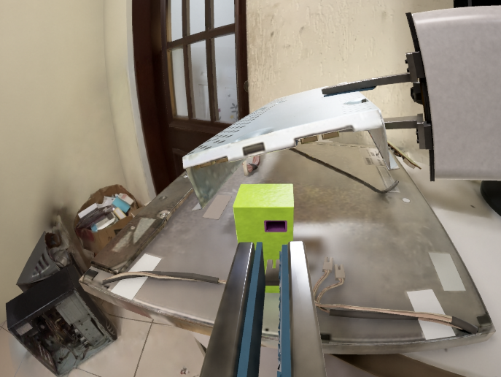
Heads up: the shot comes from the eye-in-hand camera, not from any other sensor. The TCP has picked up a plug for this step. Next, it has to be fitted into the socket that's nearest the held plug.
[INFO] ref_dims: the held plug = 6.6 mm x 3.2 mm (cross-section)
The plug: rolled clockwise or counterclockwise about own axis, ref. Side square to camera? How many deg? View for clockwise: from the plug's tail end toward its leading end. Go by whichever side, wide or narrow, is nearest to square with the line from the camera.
counterclockwise, 6°
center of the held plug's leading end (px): (274, 262)
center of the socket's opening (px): (275, 226)
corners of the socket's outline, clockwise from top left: (265, 221), (285, 221), (285, 231), (266, 231)
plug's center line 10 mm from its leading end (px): (273, 278)
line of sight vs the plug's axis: 42°
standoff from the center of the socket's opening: 23.6 mm
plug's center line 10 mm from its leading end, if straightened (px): (273, 278)
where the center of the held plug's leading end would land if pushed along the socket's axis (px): (276, 229)
